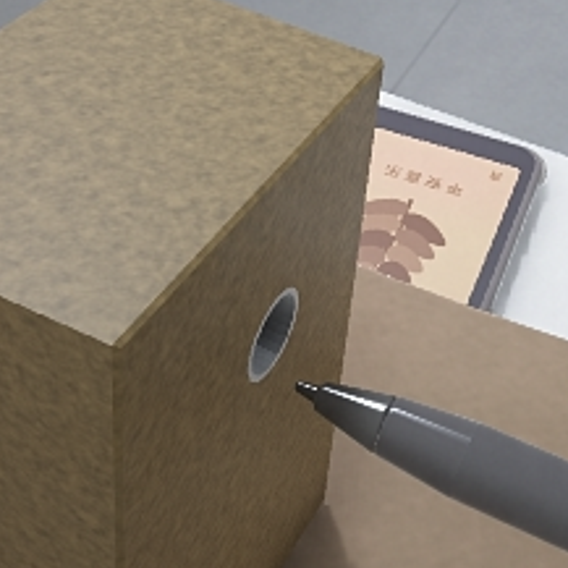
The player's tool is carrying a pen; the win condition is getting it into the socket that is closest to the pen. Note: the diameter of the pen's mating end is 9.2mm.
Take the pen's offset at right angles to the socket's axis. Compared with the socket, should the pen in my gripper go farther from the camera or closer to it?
It should go closer to the camera.
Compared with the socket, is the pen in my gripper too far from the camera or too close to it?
It's too far from the camera.
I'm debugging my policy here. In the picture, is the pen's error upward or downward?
Downward
